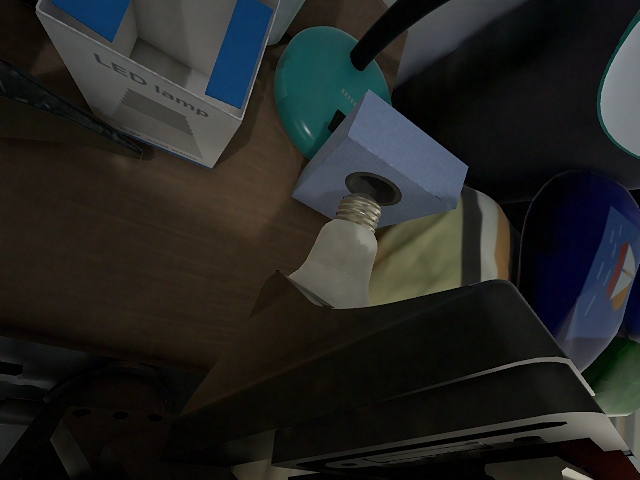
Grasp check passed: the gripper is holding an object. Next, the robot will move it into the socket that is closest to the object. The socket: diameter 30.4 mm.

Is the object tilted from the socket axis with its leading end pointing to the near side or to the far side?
Near side

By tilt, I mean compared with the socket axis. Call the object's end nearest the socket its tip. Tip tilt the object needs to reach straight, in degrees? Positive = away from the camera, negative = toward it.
+6°

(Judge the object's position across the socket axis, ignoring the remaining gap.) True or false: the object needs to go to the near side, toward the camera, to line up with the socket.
False

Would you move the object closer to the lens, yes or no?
No

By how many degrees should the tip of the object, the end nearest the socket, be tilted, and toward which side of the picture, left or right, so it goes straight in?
2° to the right

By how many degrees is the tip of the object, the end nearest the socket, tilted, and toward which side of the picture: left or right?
2° to the left

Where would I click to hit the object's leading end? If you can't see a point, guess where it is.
(364,195)

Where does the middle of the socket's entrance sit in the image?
(372,190)

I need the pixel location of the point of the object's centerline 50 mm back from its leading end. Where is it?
(336,273)

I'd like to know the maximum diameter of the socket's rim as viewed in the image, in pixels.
48 px

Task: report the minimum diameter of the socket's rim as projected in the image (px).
24 px

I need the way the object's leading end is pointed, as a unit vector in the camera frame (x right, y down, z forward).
[0.36, -0.92, 0.14]

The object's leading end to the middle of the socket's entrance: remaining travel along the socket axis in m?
0.010 m

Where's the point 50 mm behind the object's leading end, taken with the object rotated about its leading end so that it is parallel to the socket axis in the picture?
(334,271)

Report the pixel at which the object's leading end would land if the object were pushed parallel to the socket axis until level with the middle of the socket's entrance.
(370,182)

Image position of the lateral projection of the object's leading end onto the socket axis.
(367,202)
